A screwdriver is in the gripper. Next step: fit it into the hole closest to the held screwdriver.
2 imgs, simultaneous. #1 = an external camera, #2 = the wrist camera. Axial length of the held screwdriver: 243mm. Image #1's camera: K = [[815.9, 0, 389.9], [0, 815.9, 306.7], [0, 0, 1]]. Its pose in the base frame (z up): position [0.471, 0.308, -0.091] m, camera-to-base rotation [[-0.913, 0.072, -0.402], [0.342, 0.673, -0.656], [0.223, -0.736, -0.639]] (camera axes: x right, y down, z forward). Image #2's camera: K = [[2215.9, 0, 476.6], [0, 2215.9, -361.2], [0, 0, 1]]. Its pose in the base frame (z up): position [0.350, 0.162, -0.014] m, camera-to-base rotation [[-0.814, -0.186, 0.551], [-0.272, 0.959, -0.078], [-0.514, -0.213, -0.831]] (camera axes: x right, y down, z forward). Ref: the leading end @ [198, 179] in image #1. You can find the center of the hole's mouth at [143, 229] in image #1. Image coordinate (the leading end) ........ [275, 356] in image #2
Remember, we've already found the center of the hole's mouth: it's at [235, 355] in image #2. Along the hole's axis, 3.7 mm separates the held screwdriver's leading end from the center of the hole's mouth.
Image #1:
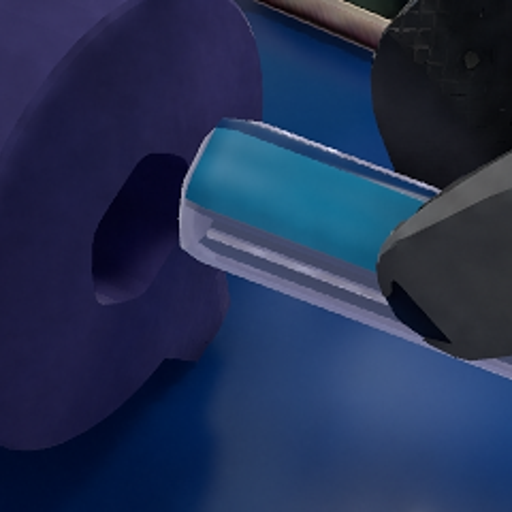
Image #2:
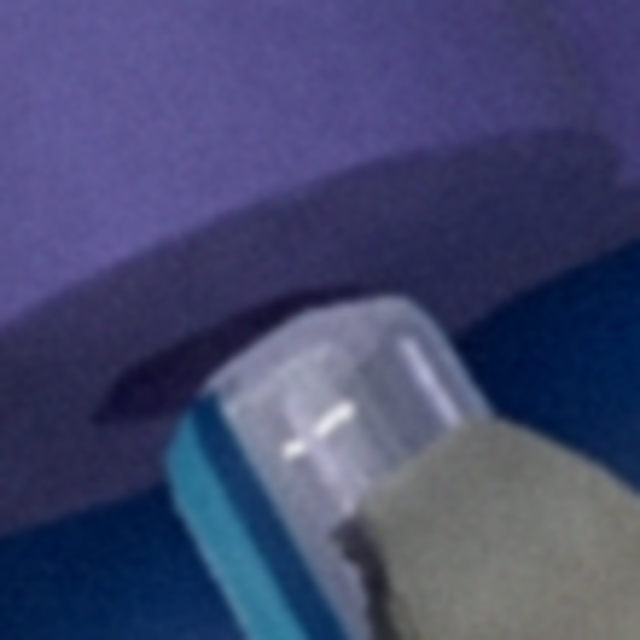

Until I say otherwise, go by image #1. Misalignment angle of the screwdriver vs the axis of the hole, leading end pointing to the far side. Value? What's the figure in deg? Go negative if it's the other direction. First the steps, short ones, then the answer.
Leading end at [198, 179]
20 mm back along its center line: [325, 226]
If it were straight, that would be at [319, 232]
The difference has a component of 5.2 px to the far side
At about 1.84 px/mm, that's 5.2 / 1.84 = 2.8 mm
Its back end leans asin(2.8 / 20) = 8° that way, so its leading end points to the near side
Answer: -8
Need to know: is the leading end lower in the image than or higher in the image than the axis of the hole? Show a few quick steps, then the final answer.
Leading end at [198, 179], hole at [143, 229]
Gap along the axis ≈ 3.7 mm
Pushed straight in, it lands at [176, 169]
Its miss has a component of 68.0 px toward the top of the picture
Scale that way ≈ 6.8 px/mm
Offset = 68.0 / 6.8 = 10.0 mm
Answer: higher
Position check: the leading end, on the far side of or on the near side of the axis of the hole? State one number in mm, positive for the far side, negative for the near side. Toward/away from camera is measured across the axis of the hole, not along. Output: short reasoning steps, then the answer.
Image #1: leading end at [198, 179], hole at [143, 229]
Image #2: leading end at [275, 356], hole at [235, 355]
Let g be the gap along the axis, d the offset away from image #1's camera, and s the offset downward in image #1
s ≈ -10.0 mm
In image #1 it looks 4.0 mm out along the axis: 0.9 g + 0.44 d + 0.02 s = 4.0
In image #2 it looks 2.8 mm across the axis (right is positive): 1.0 d - 0.09 s = 2.8
Solving: g = 3.7 mm, d = 1.9 mm
Answer: 1.9
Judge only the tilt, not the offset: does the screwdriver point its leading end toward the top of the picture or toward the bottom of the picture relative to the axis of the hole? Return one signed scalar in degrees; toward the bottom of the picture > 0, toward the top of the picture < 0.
3
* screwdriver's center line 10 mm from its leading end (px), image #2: [341, 469]
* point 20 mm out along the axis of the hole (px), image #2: [328, 596]
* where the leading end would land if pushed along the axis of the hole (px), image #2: [257, 312]
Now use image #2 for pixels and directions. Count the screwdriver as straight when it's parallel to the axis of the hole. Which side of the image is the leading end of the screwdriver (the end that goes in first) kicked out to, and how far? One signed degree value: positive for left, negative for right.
8°
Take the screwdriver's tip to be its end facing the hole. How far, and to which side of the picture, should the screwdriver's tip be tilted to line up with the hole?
8° to the right
